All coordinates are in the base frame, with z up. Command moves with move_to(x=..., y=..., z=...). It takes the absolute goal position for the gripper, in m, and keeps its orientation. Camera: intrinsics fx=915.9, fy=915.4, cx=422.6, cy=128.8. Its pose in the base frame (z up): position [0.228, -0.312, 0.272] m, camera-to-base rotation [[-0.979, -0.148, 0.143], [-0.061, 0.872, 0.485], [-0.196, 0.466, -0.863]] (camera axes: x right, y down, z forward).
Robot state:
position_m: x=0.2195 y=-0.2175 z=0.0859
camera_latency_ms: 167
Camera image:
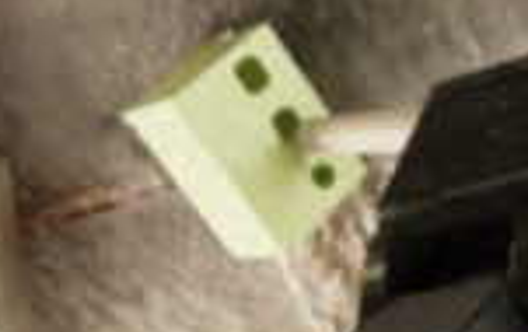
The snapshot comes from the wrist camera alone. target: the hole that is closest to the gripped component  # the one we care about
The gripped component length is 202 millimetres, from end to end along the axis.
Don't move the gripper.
move_to(x=0.2195, y=-0.2175, z=0.0859)
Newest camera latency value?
167 ms
